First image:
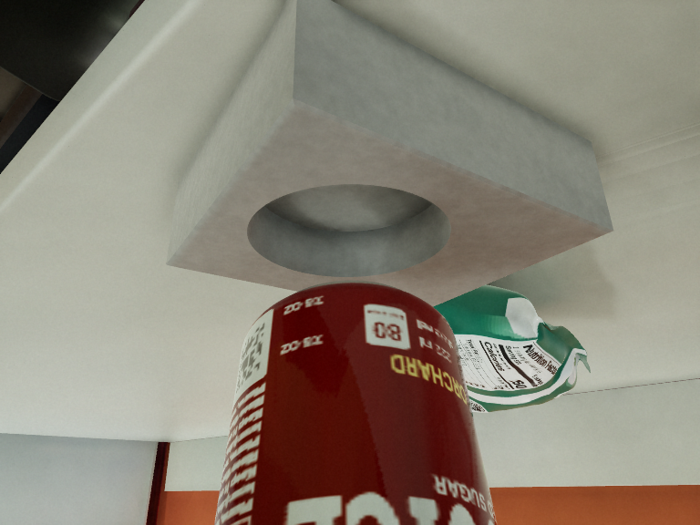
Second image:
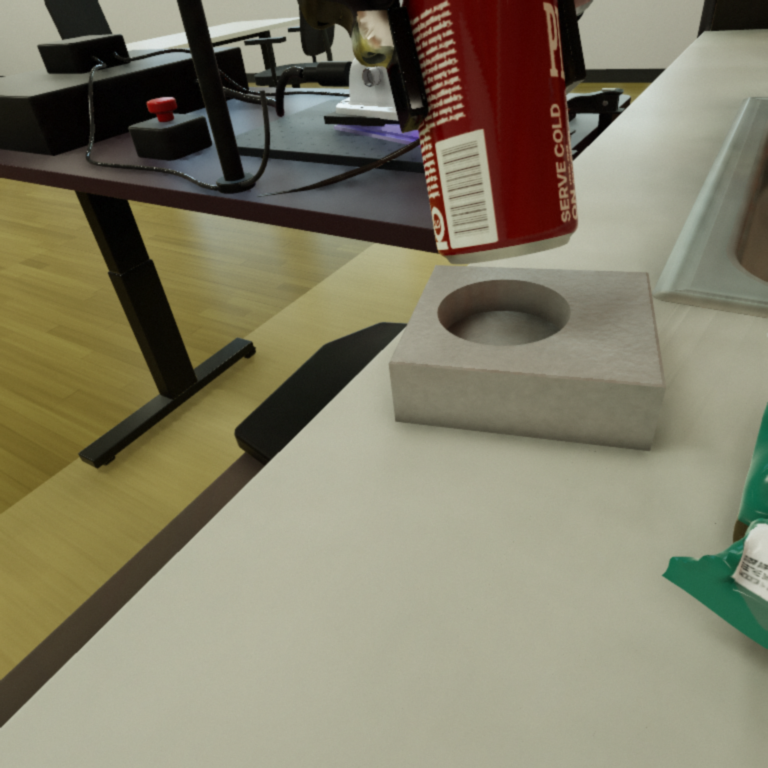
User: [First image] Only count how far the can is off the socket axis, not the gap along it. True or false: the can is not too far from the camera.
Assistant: False
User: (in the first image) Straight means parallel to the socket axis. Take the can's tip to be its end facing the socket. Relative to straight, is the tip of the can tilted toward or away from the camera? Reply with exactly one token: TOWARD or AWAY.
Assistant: AWAY
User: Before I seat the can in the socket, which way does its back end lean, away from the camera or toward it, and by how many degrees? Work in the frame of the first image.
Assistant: Toward the camera, by 22 degrees.
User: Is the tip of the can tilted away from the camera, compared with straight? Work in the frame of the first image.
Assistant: Yes
